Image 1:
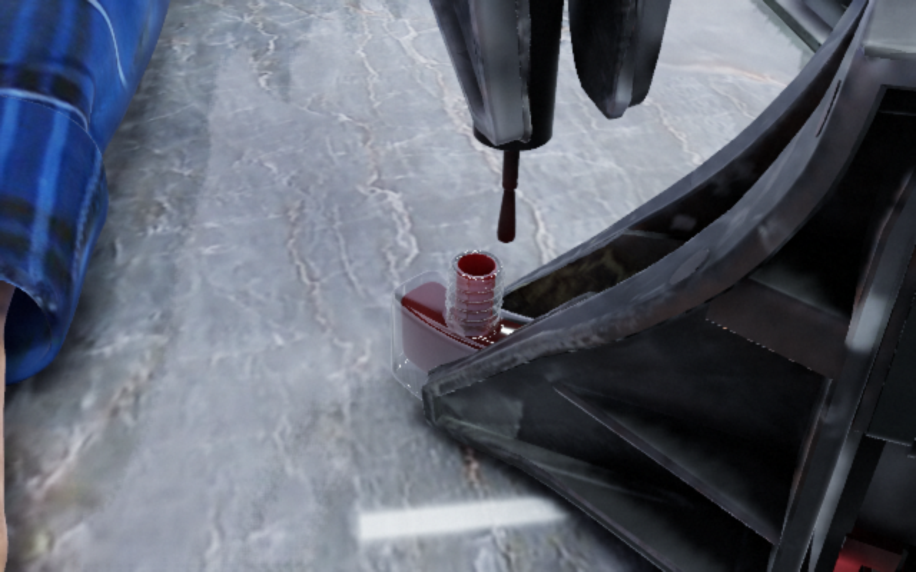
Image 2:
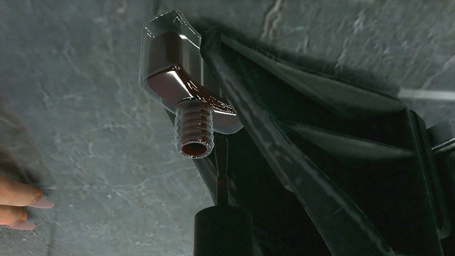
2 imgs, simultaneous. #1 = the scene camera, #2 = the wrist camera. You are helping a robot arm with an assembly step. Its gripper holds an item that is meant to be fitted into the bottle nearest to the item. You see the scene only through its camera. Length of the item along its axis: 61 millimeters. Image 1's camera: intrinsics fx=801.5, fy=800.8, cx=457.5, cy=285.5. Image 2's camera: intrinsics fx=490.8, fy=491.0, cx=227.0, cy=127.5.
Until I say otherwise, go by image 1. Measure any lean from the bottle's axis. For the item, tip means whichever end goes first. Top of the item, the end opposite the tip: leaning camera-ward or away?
Away
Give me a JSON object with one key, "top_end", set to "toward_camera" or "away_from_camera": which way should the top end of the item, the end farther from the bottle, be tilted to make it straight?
{"top_end": "toward_camera"}
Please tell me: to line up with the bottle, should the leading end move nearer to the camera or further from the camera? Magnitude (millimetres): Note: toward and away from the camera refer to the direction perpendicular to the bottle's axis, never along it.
8.3 mm nearer
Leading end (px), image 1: (505, 239)
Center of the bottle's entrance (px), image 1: (476, 264)
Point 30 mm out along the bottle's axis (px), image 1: (482, 133)
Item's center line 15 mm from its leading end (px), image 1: (509, 177)
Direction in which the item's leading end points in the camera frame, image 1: [-0.01, 0.78, 0.62]
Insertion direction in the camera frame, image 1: [-0.02, 0.76, 0.65]
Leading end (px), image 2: (220, 138)
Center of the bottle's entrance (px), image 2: (194, 149)
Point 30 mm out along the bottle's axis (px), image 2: (193, 246)
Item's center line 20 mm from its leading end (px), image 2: (222, 201)
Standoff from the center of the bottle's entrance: 0.4 mm
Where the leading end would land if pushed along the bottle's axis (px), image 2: (220, 137)
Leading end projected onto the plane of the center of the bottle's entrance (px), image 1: (505, 241)
